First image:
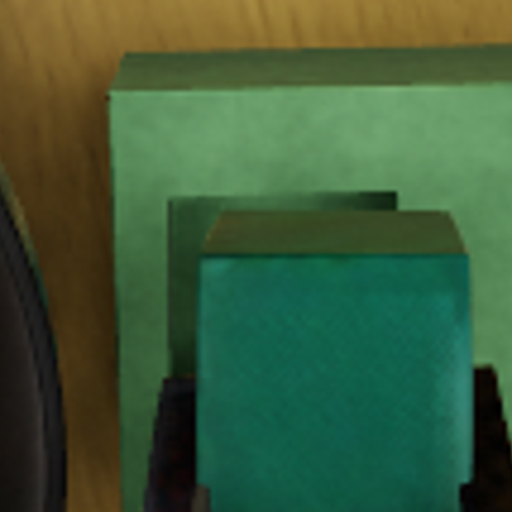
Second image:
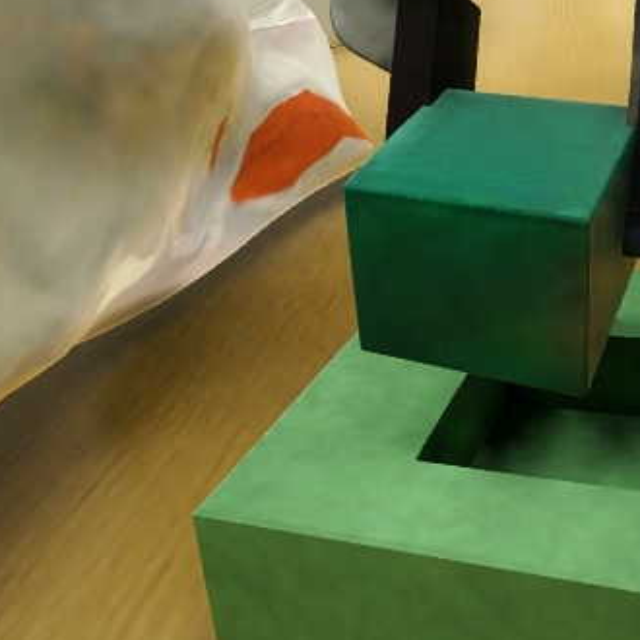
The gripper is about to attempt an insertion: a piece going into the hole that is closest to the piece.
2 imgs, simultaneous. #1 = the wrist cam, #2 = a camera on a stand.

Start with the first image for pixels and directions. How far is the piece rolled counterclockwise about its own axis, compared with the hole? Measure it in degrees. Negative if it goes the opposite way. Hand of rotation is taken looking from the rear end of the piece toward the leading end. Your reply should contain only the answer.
0
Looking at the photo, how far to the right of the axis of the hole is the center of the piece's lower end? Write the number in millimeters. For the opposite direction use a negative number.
6.5
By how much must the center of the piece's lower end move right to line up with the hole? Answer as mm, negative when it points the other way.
-6.5
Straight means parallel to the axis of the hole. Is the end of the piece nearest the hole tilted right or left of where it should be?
right
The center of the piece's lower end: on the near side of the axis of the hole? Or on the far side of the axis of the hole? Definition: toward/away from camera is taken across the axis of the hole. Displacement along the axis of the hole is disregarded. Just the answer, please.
Near side
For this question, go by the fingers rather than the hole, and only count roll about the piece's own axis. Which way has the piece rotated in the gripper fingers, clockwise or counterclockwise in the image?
Clockwise
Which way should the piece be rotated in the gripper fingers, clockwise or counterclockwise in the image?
Counterclockwise
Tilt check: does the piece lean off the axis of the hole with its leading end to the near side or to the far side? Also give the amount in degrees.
6 degrees to the far side
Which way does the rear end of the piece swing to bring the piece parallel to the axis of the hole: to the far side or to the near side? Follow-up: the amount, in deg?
6 degrees to the far side
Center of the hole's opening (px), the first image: (284, 316)
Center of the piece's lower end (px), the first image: (335, 337)
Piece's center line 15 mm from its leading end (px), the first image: (332, 377)
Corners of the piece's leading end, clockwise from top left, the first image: (218, 207), (453, 209), (452, 466), (220, 462)
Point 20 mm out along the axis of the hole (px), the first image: (291, 376)
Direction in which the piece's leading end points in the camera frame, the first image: [0.05, -0.07, 1.00]
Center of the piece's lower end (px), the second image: (509, 299)
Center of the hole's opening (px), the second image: (566, 396)
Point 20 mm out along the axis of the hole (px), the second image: (555, 270)
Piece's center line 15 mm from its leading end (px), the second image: (508, 204)
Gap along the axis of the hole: 17.0 mm
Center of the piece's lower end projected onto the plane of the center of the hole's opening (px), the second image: (520, 406)
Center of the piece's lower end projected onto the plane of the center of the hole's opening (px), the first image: (325, 290)
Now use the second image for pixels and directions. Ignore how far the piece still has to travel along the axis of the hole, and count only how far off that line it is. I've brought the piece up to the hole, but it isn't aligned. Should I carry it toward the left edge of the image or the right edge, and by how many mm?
The right edge, 6.9 mm
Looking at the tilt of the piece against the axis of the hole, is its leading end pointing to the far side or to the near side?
Far side
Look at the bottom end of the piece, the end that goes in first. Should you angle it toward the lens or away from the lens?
toward
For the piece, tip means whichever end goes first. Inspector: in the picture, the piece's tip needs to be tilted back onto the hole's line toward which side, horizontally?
Right
